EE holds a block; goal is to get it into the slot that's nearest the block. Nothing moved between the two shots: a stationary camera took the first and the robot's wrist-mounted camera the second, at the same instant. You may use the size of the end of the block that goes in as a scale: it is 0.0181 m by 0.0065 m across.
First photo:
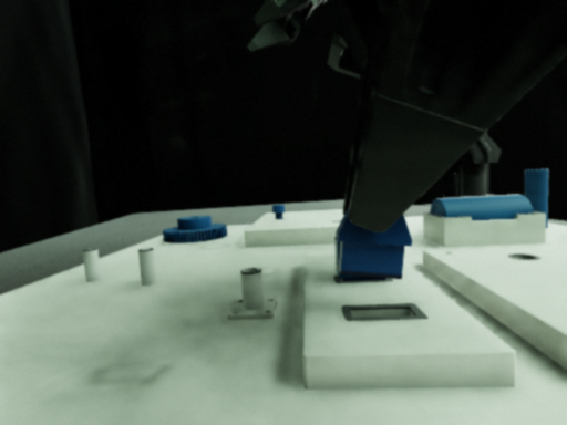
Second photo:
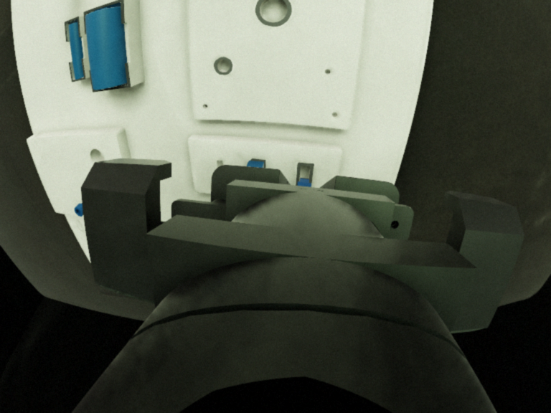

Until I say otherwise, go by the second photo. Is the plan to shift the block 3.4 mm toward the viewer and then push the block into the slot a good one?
No. Swing the block's back end 6 degrees away from the viewer, pivoting on its leading end. Then make that move, and slide it straight in.
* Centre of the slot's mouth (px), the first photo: (381, 311)
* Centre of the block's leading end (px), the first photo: (369, 273)
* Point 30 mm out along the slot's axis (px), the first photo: (378, 216)
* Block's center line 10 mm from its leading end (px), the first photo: (371, 242)
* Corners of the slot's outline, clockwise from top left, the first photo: (348, 307), (409, 306), (417, 315), (351, 317)
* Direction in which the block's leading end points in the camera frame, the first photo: [-0.05, 0.99, 0.09]
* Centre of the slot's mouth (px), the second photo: (304, 177)
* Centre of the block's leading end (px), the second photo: (303, 189)
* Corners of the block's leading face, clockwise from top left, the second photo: (300, 177), (309, 178), (306, 200), (297, 199)
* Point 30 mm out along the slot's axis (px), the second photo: (303, 199)
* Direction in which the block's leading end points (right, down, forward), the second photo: [0.12, -0.50, 0.86]
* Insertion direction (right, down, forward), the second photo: [0.11, -0.60, 0.80]
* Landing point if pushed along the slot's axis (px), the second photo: (303, 180)
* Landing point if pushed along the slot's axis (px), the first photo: (370, 311)
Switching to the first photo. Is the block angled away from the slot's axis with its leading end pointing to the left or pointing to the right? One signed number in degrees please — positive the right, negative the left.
-6
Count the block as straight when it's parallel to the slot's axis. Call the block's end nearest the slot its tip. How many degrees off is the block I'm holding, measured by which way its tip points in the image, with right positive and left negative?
-6°
